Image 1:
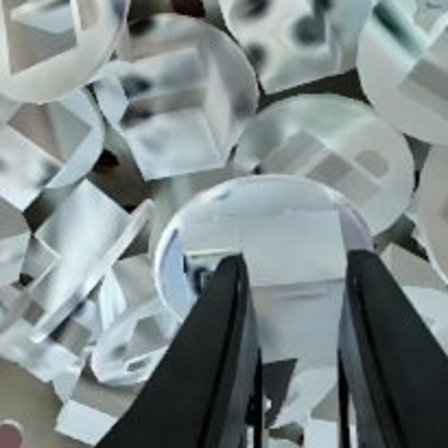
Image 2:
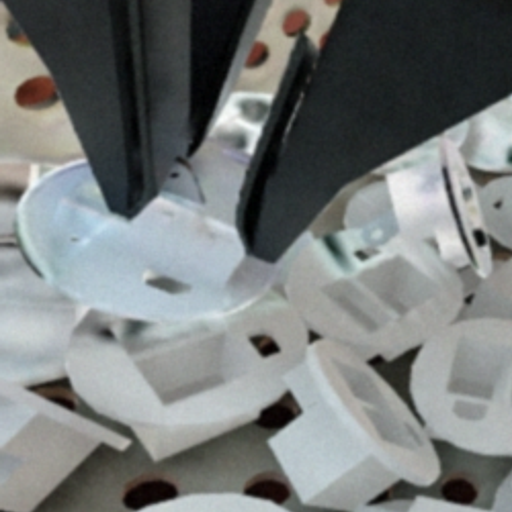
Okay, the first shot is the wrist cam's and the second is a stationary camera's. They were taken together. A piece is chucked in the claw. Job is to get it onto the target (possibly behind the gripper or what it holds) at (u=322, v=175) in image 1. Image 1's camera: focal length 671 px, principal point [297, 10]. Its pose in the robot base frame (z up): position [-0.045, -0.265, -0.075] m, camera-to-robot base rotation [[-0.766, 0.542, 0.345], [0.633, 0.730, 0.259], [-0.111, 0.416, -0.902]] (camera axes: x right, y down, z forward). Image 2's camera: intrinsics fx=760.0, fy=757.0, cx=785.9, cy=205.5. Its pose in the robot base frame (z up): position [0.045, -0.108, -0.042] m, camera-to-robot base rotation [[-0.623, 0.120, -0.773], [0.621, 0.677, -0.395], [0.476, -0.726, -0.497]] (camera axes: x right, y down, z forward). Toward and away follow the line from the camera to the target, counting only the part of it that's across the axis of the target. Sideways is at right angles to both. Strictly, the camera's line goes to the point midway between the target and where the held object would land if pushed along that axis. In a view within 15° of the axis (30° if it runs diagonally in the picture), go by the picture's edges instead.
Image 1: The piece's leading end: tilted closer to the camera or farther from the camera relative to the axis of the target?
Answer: farther

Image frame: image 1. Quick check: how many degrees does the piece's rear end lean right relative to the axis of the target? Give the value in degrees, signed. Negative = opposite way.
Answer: +11.7

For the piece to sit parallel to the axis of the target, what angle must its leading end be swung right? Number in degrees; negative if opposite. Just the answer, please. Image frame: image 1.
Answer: +11.7

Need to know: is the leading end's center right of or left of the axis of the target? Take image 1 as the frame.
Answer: left

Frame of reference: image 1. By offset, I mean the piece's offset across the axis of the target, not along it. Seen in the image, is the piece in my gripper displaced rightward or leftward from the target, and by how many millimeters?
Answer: Leftward, 7.3 mm
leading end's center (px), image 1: [265, 256]
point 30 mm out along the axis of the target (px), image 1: [306, 309]
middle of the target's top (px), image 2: [197, 343]
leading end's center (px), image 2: [159, 242]
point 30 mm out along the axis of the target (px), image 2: [215, 220]
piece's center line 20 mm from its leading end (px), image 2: [202, 156]
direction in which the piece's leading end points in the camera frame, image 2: [-0.65, 0.65, 0.39]
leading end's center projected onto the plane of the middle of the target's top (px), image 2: [151, 328]
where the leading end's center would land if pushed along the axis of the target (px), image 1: [283, 170]
